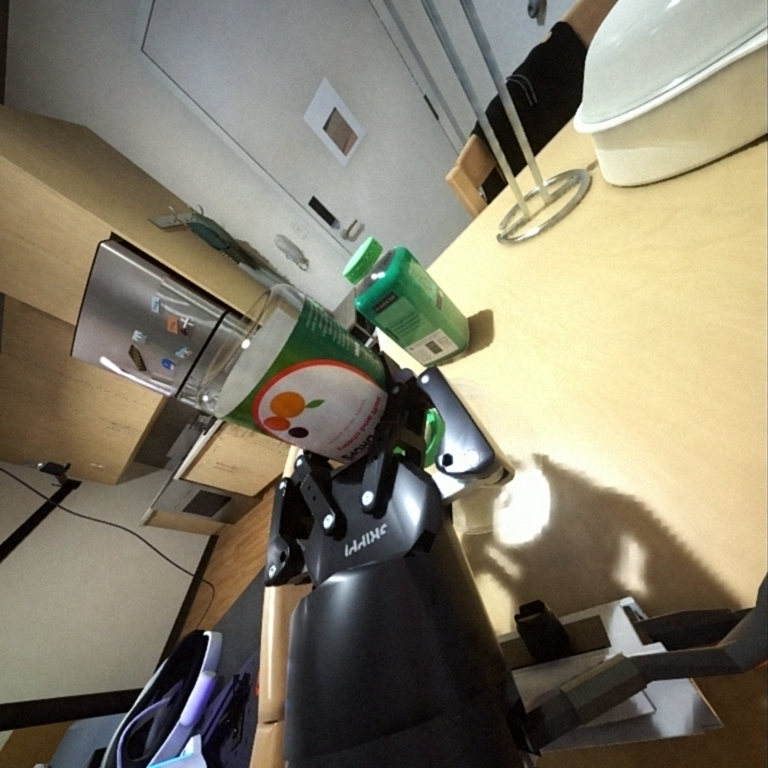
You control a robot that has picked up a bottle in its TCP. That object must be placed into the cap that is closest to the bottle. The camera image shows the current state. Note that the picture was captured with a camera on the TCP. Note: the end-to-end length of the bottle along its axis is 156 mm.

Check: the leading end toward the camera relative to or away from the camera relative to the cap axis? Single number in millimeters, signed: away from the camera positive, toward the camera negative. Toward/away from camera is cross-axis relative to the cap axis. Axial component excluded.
-4
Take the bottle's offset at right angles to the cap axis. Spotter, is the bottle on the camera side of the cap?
Yes
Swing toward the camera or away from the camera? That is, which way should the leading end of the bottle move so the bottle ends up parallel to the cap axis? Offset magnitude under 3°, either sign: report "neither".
Toward
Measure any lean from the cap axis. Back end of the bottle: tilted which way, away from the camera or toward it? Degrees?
Toward the camera, 8°
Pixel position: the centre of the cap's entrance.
(412, 433)
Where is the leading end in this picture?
(407, 438)
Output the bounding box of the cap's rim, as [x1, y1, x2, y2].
[391, 407, 436, 462]
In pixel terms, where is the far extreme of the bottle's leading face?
(390, 428)
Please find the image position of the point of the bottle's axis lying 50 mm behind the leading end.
(371, 416)
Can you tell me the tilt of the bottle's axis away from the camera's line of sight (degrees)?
41°
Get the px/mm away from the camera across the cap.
0.7
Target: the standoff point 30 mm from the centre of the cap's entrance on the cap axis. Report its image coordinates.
(390, 420)
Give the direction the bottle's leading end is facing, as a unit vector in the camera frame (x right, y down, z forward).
[0.64, 0.48, 0.61]
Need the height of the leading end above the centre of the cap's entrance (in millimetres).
6 mm
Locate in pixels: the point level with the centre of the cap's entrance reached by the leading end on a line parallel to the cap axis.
(411, 440)
